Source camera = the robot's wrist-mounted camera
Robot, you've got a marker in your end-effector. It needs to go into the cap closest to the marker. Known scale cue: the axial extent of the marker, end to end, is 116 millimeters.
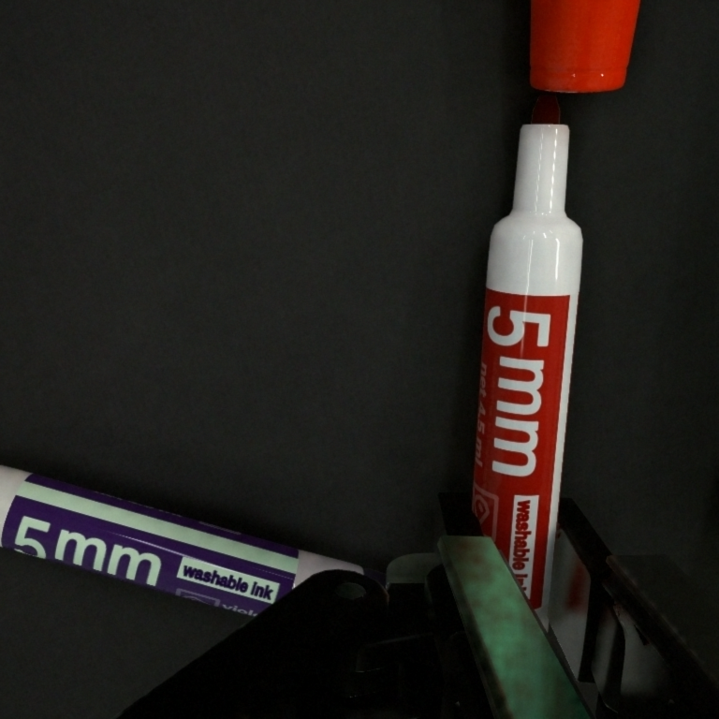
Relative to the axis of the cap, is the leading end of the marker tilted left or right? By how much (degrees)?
Left, 1°
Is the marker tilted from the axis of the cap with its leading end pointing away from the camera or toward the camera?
Away
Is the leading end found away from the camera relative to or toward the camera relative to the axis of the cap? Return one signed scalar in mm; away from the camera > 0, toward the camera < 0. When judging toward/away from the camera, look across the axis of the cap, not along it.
6
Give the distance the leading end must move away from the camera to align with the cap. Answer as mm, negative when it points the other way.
-6
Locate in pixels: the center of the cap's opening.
x=576, y=86
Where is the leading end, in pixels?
x=547, y=95
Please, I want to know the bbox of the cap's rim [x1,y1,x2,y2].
[535, 81, 617, 91]
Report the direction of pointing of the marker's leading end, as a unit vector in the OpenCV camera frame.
[0.02, -0.97, -0.25]
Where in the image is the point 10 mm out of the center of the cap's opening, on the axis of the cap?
x=570, y=146
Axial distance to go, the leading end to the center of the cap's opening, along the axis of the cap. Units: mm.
2 mm
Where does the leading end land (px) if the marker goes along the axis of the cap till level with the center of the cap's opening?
x=548, y=82
